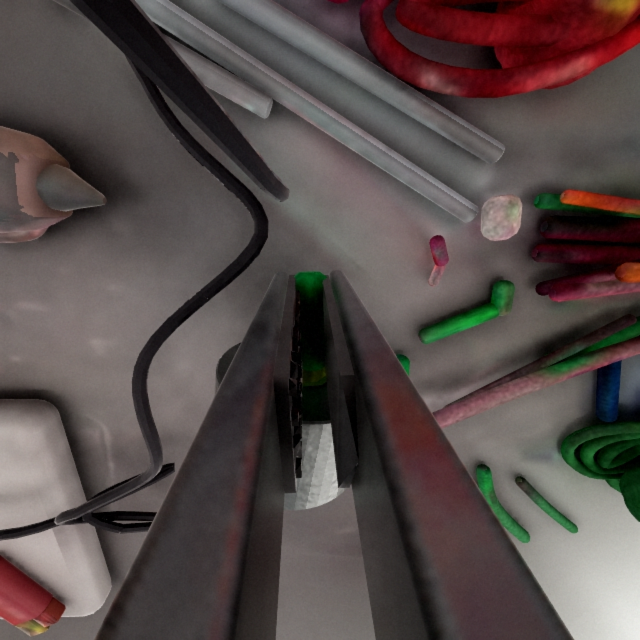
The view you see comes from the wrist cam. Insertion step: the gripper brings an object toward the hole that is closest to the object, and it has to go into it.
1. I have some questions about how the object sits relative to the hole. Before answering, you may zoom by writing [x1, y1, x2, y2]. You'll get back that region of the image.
[210, 240, 400, 430]
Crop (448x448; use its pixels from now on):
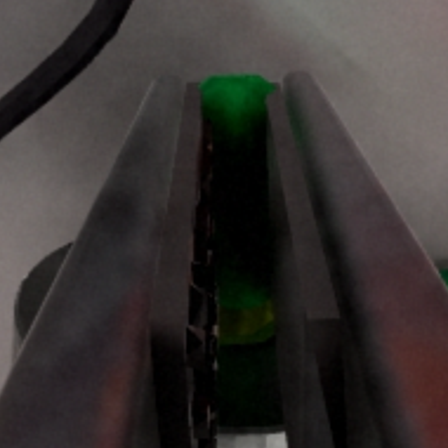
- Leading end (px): (241, 300)
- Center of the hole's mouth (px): (212, 302)
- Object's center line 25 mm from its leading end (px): (235, 105)
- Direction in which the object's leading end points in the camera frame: [0.03, 0.98, 0.21]
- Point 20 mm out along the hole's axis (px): (235, 161)
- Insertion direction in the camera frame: [-0.17, 0.93, 0.34]
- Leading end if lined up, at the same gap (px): (215, 284)
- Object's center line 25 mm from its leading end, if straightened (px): (275, 113)
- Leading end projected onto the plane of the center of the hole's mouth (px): (238, 318)

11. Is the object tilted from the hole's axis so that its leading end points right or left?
Right

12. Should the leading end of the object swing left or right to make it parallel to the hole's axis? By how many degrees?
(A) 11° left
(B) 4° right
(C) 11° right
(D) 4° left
A

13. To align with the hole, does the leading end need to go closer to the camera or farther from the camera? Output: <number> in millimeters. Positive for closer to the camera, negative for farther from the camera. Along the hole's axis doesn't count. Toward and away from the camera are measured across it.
-3

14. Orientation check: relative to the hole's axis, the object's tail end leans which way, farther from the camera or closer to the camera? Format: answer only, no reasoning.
Farther
